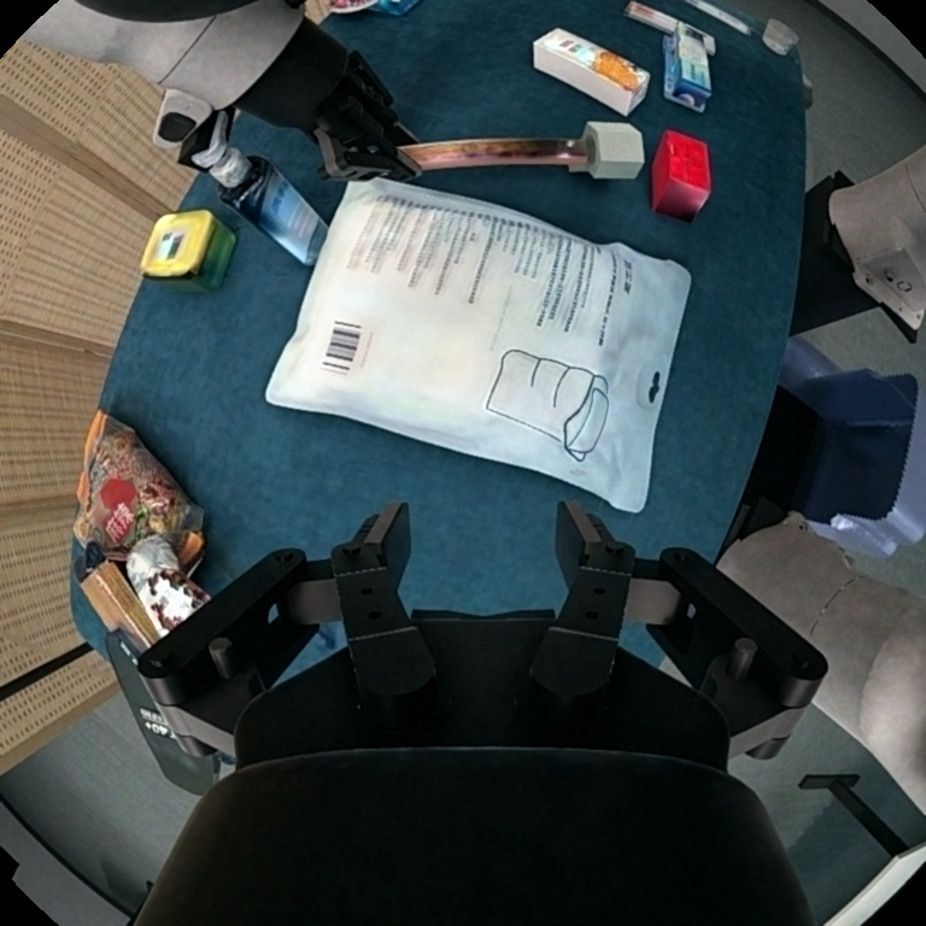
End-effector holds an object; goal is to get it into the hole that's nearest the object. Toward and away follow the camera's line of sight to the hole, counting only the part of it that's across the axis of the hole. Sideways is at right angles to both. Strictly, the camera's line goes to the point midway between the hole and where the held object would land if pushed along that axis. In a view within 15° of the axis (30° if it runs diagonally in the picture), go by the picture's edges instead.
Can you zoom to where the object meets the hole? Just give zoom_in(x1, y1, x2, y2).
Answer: zoom_in(500, 70, 640, 210)
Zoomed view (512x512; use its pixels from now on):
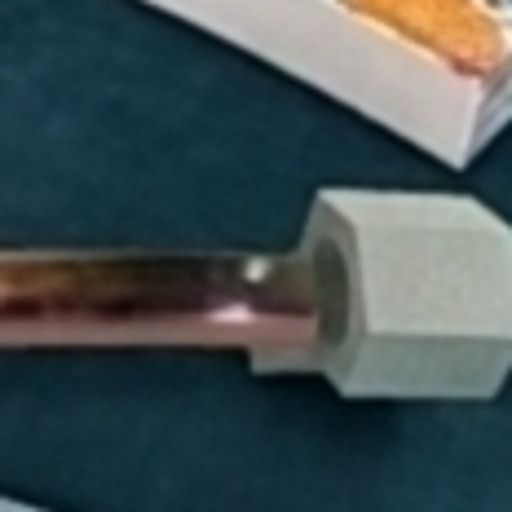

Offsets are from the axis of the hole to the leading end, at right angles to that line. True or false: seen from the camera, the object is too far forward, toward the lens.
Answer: False

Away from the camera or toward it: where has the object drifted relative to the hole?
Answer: Away from it

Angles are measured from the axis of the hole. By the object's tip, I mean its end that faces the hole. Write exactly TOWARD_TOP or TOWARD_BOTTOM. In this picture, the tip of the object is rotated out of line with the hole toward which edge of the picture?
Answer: TOWARD_BOTTOM

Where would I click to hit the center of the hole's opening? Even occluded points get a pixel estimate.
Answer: (330, 291)

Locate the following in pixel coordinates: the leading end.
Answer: (307, 302)

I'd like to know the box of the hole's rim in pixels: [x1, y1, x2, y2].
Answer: [310, 235, 350, 348]

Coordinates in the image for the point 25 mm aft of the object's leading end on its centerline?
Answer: (206, 298)

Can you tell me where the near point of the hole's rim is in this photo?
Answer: (350, 292)

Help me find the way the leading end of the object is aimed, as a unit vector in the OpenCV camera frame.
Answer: [1.00, -0.07, -0.03]

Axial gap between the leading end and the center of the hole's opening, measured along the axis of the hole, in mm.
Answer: 2.1 mm

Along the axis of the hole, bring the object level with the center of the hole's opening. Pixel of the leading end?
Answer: (315, 302)

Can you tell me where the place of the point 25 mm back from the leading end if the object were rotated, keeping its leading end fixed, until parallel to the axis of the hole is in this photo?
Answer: (207, 303)
